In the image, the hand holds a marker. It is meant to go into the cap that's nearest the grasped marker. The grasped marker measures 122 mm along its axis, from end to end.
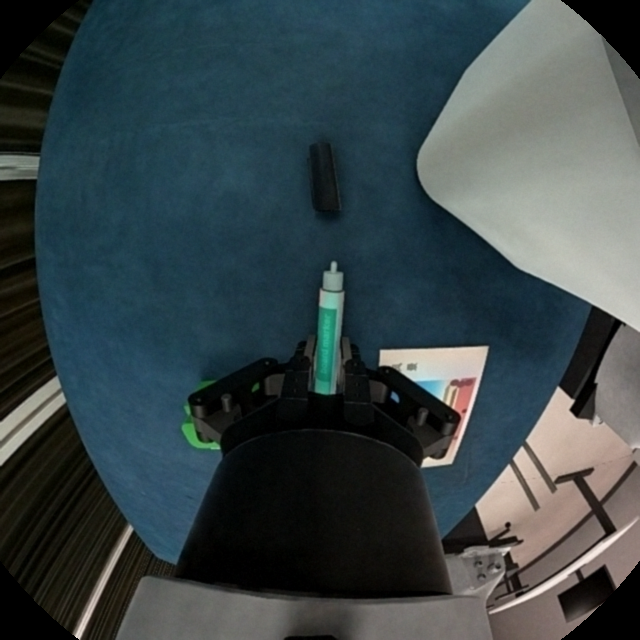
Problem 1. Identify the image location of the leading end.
(334, 261)
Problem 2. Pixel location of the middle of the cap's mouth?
(328, 210)
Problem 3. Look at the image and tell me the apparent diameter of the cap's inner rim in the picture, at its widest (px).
22 px
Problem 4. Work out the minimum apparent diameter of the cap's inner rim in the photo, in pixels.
1 px
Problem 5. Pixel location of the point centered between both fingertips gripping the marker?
(327, 352)
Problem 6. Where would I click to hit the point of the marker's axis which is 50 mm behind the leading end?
(329, 333)
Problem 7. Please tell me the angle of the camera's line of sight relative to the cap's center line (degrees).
88°
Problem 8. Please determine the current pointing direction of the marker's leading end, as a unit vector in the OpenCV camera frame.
[0.05, -0.94, -0.33]
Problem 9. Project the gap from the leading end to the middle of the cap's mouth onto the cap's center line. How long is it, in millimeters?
33 mm
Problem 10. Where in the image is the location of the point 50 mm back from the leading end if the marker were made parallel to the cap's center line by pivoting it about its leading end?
(341, 332)
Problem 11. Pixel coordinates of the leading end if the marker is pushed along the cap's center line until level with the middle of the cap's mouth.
(328, 210)
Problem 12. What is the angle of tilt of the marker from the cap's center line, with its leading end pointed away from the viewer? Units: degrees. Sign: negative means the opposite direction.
2
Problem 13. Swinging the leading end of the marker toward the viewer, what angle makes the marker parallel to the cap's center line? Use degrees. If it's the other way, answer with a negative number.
2
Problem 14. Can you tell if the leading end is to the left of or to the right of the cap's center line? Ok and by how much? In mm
0 mm
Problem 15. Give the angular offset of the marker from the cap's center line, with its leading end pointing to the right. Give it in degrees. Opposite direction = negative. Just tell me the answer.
10
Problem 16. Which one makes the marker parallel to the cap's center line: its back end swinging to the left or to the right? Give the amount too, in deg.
right, 10°
